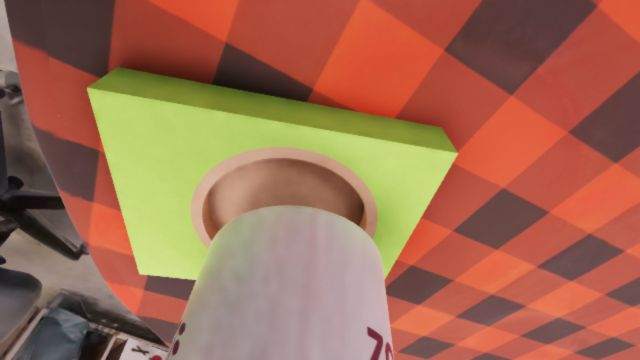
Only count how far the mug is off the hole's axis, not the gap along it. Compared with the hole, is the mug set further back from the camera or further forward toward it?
Further back
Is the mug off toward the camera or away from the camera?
away from the camera
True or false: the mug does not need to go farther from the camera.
True
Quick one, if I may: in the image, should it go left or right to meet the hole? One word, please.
left
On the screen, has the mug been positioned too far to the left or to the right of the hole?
It has been positioned too far to the right.
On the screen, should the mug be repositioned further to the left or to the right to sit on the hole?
It should be repositioned further to the left.
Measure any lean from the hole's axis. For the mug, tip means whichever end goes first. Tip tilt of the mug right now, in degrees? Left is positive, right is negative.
-2°
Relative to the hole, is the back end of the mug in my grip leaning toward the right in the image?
No
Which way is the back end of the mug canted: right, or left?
It's canted left.
